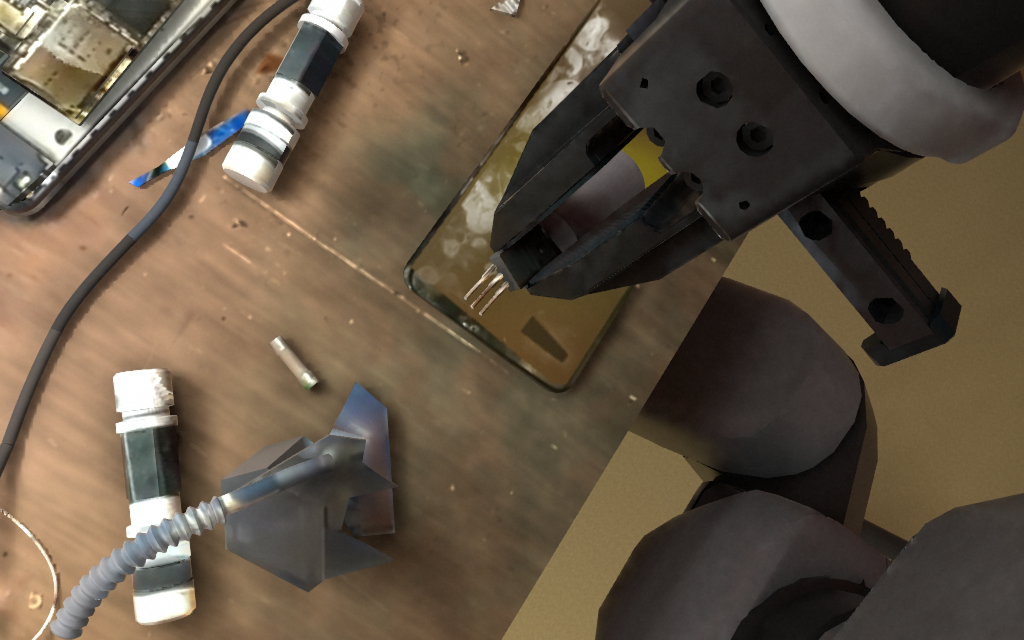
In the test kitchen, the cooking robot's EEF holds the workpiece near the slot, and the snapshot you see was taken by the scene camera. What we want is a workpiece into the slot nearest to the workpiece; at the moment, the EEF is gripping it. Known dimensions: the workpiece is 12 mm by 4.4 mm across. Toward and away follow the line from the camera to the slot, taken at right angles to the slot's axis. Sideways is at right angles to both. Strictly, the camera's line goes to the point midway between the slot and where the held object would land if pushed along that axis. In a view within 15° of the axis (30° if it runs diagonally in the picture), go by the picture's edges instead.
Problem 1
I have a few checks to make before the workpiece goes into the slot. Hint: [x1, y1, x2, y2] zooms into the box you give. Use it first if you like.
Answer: [470, 180, 630, 340]
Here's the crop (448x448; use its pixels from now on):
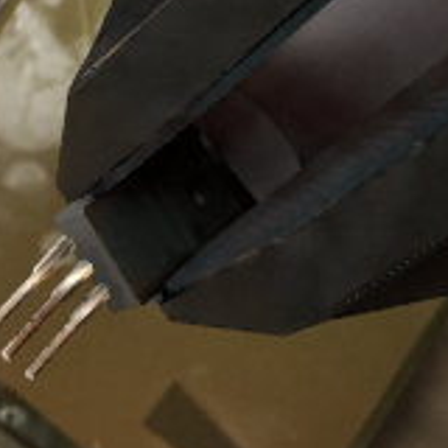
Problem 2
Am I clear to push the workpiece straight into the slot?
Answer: Not yet. Turn the workpiece 12.9° counterclockwise, as seen from its rear end. Then slide it straight in.
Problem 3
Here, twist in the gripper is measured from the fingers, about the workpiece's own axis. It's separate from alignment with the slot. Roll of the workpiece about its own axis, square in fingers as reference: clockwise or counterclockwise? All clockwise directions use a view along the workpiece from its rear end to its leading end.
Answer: clockwise
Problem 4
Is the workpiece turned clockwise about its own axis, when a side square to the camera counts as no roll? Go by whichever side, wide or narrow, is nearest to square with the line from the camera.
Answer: yes
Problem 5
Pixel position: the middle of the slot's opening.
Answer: [210, 171]
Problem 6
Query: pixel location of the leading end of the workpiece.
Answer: [204, 174]
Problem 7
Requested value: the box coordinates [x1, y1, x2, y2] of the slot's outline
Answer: [155, 111, 266, 230]
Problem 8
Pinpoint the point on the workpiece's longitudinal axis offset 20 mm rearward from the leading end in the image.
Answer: [82, 286]
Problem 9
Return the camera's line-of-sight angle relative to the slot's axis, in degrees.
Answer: 49.2
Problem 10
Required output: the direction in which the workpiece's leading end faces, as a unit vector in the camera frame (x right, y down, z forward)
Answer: [0.58, -0.57, 0.57]
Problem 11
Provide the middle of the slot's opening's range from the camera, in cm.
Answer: 21.9 cm
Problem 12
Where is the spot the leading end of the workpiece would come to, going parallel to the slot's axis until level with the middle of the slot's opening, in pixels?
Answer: [208, 170]
